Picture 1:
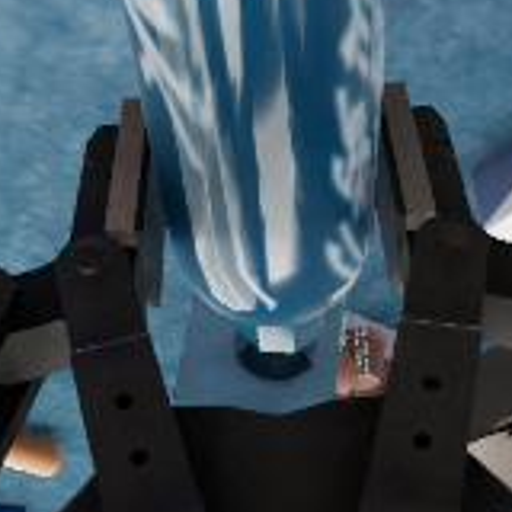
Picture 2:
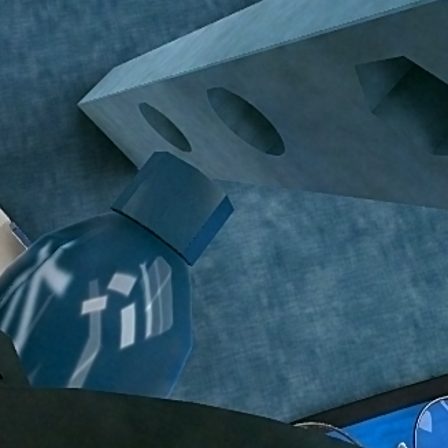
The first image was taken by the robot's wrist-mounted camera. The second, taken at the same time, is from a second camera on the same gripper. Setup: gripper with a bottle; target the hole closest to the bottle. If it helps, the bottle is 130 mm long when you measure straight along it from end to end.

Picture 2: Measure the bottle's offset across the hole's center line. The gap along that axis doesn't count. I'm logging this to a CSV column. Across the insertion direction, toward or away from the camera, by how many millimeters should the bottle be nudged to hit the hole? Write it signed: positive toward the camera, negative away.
-3.4
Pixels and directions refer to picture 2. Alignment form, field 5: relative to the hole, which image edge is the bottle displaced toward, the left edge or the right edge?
Right edge
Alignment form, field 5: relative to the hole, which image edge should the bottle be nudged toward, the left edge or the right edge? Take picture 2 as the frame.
Left edge
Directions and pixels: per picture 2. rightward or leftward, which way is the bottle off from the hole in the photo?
rightward
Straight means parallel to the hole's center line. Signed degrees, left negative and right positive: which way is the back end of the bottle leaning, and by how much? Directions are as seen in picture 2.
+6.3°
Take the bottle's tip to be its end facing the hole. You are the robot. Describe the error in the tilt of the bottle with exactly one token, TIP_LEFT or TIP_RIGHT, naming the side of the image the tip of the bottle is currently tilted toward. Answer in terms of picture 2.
TIP_LEFT
